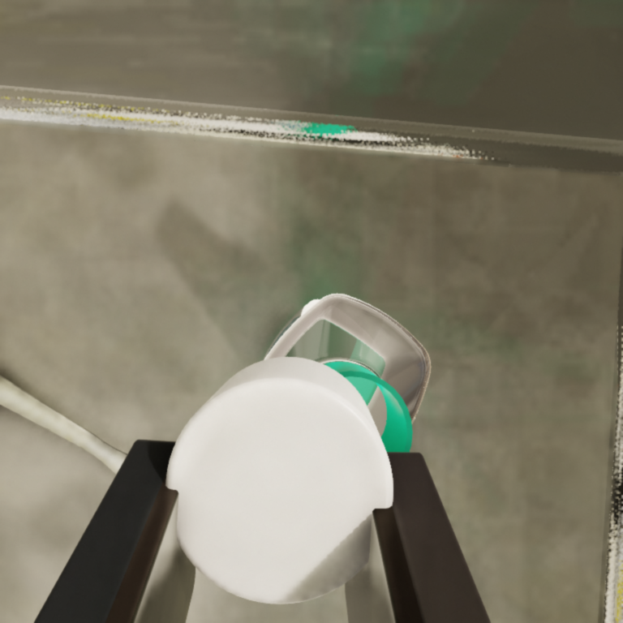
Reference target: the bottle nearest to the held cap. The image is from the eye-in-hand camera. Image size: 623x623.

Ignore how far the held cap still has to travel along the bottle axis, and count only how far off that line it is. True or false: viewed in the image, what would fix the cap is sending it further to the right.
True
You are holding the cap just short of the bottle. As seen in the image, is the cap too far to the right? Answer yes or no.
No
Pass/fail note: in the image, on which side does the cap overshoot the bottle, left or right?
Left
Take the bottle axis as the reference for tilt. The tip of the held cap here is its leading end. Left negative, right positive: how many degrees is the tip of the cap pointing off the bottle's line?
4°
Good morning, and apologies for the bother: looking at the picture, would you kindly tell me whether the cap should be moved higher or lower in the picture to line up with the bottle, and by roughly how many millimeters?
Lower, by 2.0 mm
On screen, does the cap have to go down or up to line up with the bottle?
Down
